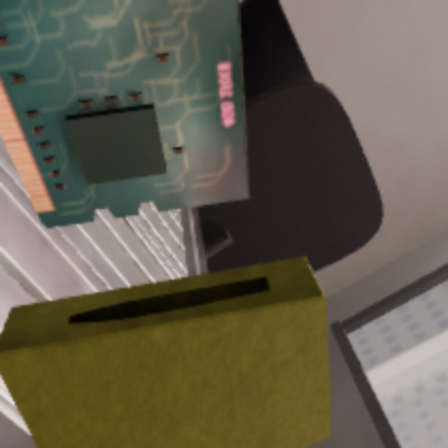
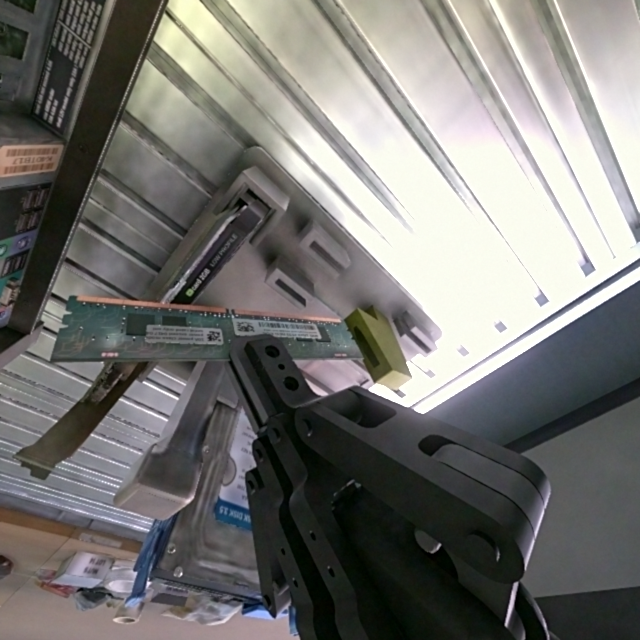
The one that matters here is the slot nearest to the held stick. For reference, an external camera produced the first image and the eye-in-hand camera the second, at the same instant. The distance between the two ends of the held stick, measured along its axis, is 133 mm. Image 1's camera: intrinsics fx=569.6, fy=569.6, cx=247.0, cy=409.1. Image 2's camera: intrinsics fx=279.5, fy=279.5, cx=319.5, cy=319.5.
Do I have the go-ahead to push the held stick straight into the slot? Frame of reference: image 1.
No. Swing the held stick's rear end 19° to the far side, pivoting on its leading end. Then slide it straight in.
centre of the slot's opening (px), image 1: (169, 302)
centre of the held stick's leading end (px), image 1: (147, 210)
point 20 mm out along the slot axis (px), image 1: (139, 178)
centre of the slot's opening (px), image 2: (365, 345)
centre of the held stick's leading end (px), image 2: (352, 338)
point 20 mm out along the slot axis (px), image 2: (347, 337)
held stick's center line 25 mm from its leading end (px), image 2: (318, 336)
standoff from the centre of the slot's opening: 15 mm
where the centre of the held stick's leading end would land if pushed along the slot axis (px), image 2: (365, 344)
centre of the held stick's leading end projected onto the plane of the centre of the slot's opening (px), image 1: (169, 300)
